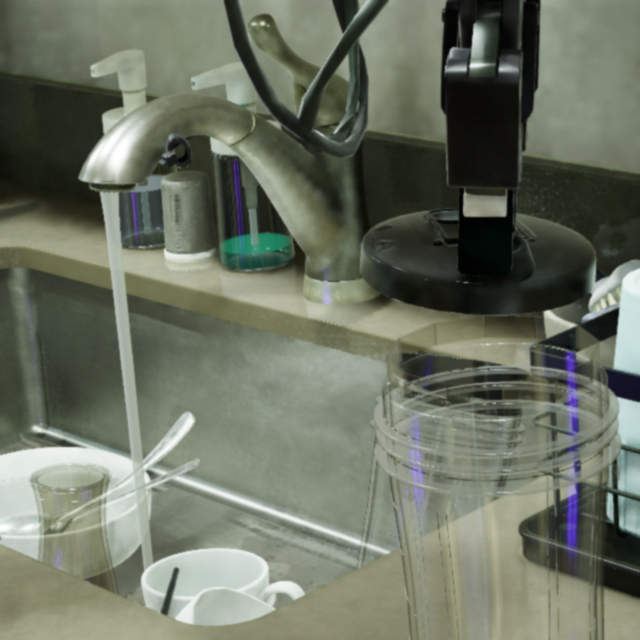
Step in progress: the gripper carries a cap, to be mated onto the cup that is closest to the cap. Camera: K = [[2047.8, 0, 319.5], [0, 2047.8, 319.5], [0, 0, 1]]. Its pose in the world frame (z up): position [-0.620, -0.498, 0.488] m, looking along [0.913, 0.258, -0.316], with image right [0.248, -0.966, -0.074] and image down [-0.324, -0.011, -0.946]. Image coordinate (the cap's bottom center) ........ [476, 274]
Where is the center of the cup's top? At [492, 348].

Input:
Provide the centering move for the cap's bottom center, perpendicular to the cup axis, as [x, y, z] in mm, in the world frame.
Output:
[-4.2, -5.9, 0.0]

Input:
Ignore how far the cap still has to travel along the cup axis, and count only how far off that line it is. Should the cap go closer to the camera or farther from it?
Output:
Closer
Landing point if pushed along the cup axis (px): [480, 345]
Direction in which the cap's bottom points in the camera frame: [-0.03, 0.93, 0.36]
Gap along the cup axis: 31.3 mm

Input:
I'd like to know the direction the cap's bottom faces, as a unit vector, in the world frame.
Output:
[0.02, 0.11, -0.99]

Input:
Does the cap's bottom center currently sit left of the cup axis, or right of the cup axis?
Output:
Left

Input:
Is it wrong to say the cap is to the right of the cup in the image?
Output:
Yes

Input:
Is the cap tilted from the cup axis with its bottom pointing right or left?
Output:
Left

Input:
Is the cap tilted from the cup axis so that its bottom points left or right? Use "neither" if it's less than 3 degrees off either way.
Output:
Left

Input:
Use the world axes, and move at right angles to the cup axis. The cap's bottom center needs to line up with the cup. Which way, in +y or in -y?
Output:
-y
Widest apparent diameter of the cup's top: 212 px
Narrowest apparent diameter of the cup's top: 71 px
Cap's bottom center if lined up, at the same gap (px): [489, 277]

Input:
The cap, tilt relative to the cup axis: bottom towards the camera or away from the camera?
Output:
Away

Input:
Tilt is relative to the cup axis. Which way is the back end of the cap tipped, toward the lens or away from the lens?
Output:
Toward the lens
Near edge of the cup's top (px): [495, 385]
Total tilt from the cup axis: 6 degrees
